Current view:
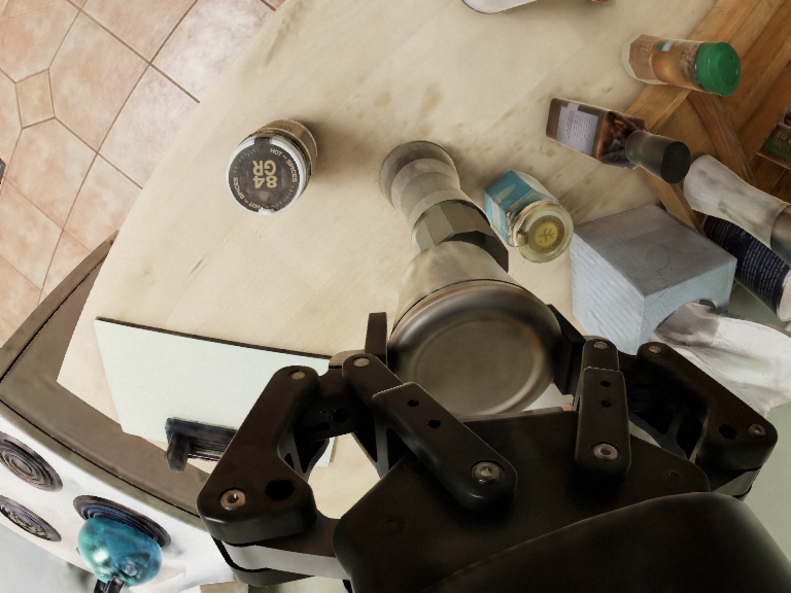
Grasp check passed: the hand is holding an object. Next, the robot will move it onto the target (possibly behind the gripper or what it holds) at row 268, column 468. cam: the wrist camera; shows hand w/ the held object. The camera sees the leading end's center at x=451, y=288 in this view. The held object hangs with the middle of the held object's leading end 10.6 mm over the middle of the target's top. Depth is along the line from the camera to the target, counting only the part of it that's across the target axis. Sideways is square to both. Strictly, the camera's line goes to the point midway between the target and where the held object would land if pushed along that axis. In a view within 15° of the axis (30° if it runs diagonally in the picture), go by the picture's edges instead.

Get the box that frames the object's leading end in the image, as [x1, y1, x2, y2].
[399, 240, 501, 330]
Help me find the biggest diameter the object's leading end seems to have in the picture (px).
103
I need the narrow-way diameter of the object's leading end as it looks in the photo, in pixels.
89
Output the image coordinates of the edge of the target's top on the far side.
x=483, y=299
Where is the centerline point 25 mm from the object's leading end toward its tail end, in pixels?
x=460, y=316
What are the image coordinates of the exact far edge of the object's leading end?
x=470, y=326
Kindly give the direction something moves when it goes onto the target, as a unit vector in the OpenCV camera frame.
[-0.10, -0.53, 0.84]
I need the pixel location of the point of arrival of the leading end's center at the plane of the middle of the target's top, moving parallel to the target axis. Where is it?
x=446, y=277
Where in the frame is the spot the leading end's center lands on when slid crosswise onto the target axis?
x=474, y=278
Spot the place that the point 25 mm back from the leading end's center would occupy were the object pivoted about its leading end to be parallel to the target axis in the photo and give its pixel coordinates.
x=464, y=318
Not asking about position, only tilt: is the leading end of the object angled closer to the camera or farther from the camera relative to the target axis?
farther
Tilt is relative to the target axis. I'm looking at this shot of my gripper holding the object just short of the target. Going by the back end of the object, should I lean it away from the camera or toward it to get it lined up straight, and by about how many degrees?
Away from the camera, 4°
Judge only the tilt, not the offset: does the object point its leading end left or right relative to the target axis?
right
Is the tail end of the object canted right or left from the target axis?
left
